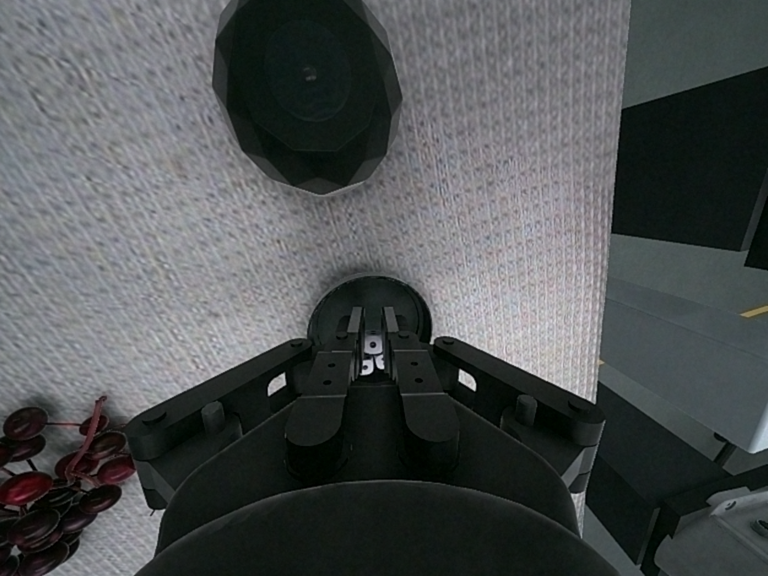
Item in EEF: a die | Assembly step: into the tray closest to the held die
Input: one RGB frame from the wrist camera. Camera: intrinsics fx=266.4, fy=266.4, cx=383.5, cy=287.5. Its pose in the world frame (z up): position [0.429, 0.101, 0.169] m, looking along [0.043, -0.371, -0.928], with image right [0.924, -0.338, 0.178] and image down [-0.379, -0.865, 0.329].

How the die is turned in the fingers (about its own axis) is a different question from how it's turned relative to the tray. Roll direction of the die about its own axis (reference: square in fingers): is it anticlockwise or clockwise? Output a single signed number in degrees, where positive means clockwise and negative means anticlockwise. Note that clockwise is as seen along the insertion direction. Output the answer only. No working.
2
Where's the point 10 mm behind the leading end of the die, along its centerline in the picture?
(372, 343)
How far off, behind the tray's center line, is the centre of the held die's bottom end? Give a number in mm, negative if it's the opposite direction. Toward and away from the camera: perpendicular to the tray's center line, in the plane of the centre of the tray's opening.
0.6
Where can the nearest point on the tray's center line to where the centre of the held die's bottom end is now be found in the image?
(372, 337)
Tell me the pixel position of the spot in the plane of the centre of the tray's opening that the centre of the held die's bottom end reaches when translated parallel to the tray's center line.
(372, 337)
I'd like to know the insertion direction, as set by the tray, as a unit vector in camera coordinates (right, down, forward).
[-0.18, -0.33, 0.93]
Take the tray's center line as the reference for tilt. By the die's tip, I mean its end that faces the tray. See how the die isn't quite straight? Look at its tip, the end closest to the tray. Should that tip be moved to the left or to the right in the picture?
Left
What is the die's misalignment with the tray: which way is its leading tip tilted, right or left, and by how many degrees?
Right, 6 degrees
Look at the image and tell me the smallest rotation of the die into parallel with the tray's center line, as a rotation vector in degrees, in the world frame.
[13, 4, 0]
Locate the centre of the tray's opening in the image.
(372, 336)
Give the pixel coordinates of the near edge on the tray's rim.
(356, 280)
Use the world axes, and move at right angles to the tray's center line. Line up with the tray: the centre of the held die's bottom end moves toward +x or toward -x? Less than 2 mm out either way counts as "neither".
neither
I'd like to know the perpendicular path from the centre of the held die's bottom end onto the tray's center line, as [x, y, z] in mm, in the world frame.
[-0.1, 0.6, 0.0]
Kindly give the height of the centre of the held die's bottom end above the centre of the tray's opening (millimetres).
1.4 mm
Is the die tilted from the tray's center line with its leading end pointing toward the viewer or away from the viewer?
away
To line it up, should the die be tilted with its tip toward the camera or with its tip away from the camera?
Tilt it 12° with its tip toward the camera.
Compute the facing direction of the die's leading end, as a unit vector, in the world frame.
[0.07, -0.22, -0.97]
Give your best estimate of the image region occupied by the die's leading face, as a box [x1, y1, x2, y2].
[363, 329, 382, 347]
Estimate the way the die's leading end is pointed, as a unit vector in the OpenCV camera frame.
[-0.03, -0.15, 0.99]
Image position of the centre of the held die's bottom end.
(373, 338)
